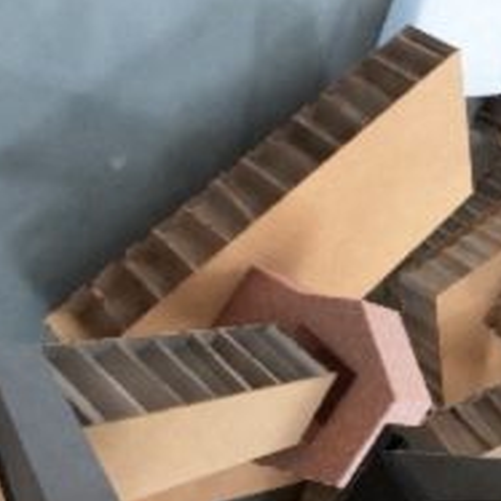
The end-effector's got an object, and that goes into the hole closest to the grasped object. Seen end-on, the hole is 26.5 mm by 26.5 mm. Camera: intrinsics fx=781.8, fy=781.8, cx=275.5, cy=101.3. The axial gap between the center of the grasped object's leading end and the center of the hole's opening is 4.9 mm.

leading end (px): (287, 381)
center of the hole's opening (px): (305, 381)
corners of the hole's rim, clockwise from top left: (301, 321), (357, 374), (309, 446), (256, 388)
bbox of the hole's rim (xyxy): [256, 321, 357, 446]
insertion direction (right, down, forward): [0.54, 0.34, 0.77]
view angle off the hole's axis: 31°
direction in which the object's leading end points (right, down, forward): [0.54, 0.18, 0.82]
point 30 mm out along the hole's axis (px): (252, 375)
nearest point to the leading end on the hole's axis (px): (297, 380)
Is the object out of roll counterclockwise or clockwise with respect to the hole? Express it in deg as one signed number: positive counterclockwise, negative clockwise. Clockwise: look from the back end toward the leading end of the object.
+2
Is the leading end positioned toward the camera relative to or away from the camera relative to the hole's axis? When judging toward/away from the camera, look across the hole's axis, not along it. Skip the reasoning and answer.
away
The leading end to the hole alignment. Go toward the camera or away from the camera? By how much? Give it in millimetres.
toward, 3.6 mm
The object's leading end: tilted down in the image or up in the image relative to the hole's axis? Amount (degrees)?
up, 9°
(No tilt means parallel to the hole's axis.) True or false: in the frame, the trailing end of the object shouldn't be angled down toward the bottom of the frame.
True
